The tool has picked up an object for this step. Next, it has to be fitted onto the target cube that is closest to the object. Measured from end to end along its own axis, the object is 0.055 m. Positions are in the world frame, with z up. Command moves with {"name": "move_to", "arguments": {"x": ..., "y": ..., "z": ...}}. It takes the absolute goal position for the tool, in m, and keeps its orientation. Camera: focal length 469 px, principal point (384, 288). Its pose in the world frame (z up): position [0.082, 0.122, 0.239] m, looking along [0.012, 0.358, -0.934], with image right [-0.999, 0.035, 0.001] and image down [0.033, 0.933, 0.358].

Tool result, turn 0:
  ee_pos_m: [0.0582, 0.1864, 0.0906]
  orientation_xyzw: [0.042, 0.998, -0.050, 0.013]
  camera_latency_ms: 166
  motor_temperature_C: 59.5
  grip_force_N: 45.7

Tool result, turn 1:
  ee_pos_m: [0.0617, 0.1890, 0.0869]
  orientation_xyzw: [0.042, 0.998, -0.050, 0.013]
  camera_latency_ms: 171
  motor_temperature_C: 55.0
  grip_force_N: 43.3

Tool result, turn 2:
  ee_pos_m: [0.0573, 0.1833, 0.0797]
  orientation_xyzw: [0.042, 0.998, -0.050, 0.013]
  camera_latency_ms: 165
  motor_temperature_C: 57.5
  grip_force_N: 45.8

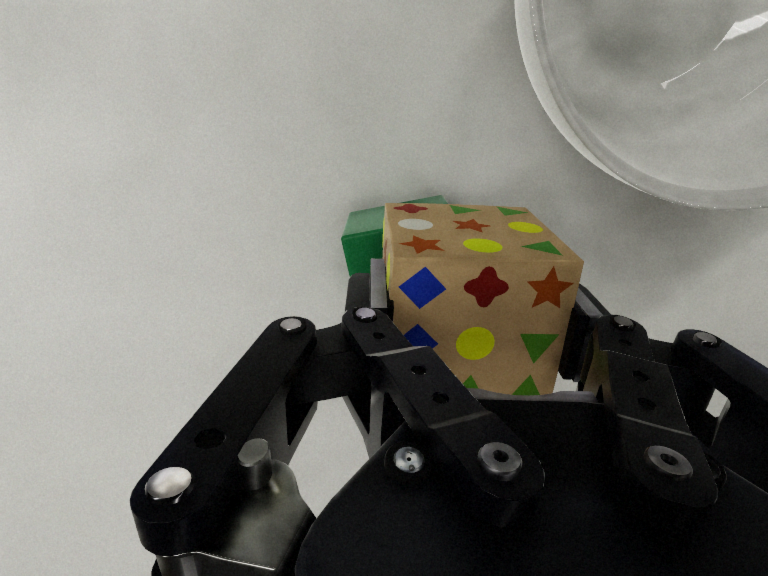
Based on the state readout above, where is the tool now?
[0.0573, 0.1833, 0.0797]
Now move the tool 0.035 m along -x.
{"name": "move_to", "arguments": {"x": 0.0223, "y": 0.1833, "z": 0.0797}}
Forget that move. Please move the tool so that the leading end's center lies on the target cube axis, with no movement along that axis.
{"name": "move_to", "arguments": {"x": 0.0731, "y": 0.1919, "z": 0.0797}}
